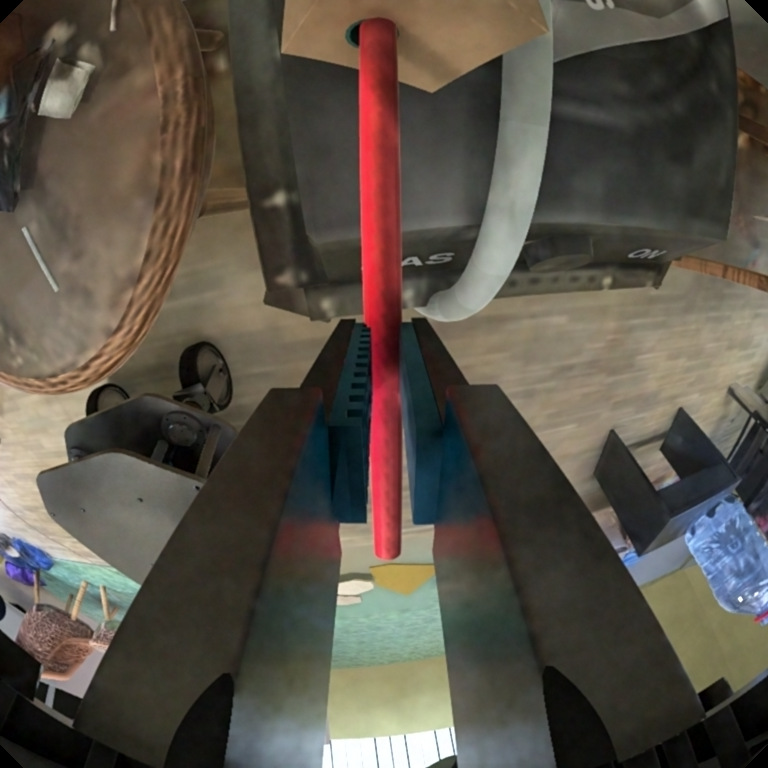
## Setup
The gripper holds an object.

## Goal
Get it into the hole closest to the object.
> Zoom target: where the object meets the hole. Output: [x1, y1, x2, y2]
[290, 0, 450, 160]
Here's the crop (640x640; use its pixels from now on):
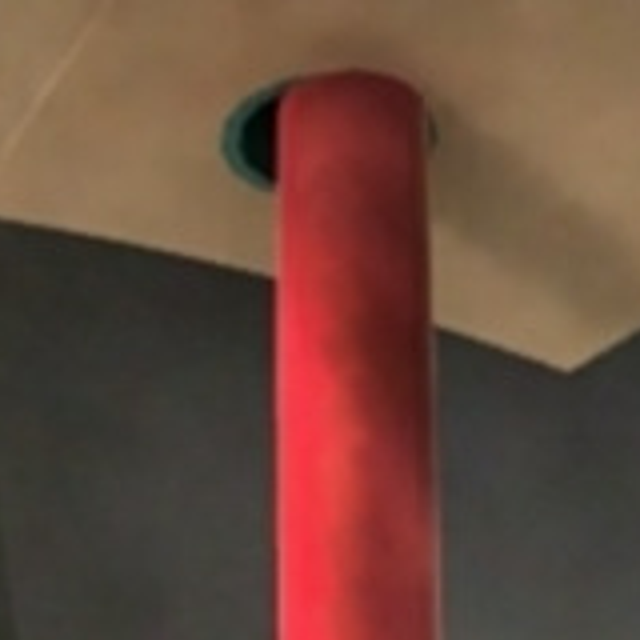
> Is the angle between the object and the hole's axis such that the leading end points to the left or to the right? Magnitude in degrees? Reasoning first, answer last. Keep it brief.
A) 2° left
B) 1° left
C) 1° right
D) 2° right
Leading end at (353, 113)
30 mm back along its center line: (359, 447)
If it were straight, that would be at (377, 442)
The difference has a component of 18.4 px to the left
At about 16.5 px/mm, that's 18.4 / 16.5 = 1.1 mm
Its rear end leans asin(1.1 / 30) = 2° that way, so its leading end points to the right
=> D
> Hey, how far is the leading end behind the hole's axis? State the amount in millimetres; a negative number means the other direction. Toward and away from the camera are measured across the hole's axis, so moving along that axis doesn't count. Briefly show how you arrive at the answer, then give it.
Leading end at (353, 113), hole at (328, 140)
Gap along the axis ≈ 0.5 mm
Pushed straight in, it lands at (352, 108)
Its miss has a component of 30.3 px toward the viewer
Scale that way ≈ 8.52 px/mm
Offset = 30.3 / 8.52 = 3.6 mm
=> -3.6
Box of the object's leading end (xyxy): [278, 69, 427, 154]
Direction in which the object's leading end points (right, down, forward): [-0.02, -0.97, -0.24]
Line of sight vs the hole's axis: 48°
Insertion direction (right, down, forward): [-0.05, -0.97, -0.22]
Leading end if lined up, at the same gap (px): (328, 145)
